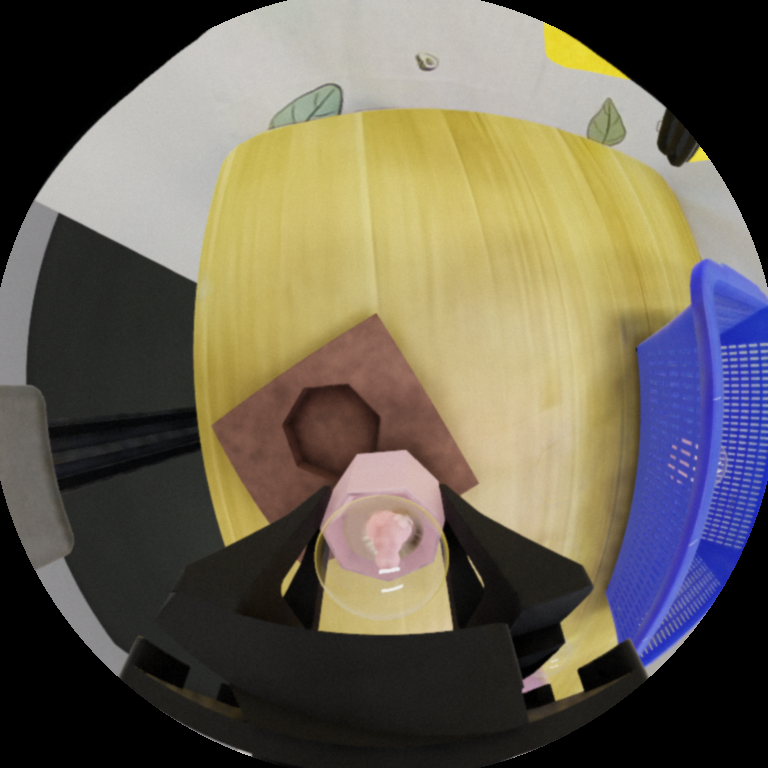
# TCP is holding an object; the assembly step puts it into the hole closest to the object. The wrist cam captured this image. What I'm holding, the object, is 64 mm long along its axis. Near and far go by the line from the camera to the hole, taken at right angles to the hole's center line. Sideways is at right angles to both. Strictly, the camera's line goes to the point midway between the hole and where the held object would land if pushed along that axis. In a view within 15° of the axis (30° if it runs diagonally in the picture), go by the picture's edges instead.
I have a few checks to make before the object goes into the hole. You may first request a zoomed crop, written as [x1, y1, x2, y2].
[220, 240, 580, 600]
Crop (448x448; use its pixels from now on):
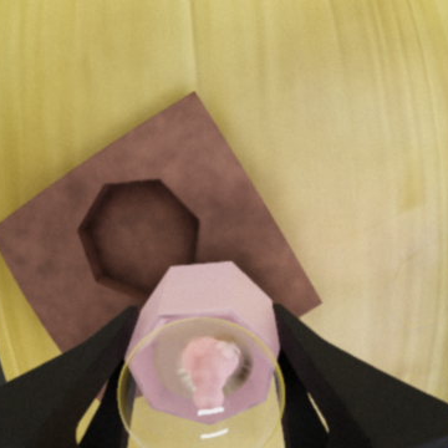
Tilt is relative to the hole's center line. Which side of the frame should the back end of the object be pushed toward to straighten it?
Left
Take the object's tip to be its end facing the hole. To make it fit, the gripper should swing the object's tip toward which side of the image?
Right
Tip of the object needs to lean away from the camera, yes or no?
Yes
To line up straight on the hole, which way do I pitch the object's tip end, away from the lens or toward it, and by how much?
Away from the lens, 3°
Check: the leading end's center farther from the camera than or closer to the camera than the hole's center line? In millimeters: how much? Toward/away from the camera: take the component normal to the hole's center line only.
Farther, 11.6 mm
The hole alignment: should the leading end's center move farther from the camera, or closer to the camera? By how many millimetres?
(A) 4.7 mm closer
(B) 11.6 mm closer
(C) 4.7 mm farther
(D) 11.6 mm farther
B
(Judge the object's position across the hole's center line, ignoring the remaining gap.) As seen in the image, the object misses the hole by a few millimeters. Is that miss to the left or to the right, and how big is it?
To the right, 37.8 mm
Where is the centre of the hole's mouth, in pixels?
(137, 240)
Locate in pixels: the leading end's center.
(207, 318)
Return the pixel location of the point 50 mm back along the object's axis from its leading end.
(203, 408)
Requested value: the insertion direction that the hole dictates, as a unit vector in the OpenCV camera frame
[0.04, 0.01, 1.00]
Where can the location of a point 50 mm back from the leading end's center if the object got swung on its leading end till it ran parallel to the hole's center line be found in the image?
(201, 397)
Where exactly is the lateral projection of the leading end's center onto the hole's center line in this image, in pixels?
(127, 247)
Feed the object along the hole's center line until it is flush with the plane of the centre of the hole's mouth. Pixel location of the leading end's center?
(208, 304)
